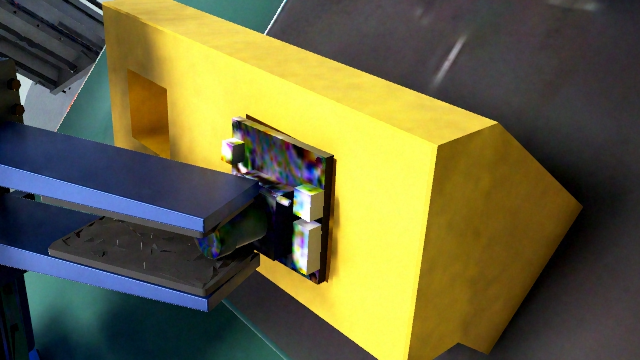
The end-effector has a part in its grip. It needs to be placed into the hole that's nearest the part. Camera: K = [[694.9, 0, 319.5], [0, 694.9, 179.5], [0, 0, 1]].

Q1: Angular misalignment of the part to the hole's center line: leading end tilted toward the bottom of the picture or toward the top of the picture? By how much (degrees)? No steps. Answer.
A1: 0°

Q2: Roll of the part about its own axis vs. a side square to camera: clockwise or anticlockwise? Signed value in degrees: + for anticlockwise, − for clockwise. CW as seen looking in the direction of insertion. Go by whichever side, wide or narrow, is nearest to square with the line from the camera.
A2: -33

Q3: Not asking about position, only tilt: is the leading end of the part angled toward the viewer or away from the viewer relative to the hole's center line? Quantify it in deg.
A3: away, 4°

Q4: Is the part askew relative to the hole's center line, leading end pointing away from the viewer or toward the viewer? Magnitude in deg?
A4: away, 4°

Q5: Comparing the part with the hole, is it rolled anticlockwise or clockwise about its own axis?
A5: anticlockwise

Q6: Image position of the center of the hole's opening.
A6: x=286, y=196

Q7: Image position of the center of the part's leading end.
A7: x=281, y=196

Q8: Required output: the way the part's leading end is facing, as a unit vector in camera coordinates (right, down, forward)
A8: [0.70, -0.25, 0.66]

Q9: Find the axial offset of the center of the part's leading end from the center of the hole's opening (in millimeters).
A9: 1.7 mm

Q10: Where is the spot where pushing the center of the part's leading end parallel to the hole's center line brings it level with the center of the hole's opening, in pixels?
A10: x=286, y=195

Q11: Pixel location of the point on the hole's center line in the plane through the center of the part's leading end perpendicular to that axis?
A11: x=282, y=198

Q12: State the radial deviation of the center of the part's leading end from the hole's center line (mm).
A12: 0.5 mm

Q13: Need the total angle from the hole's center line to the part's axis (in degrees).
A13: 4°
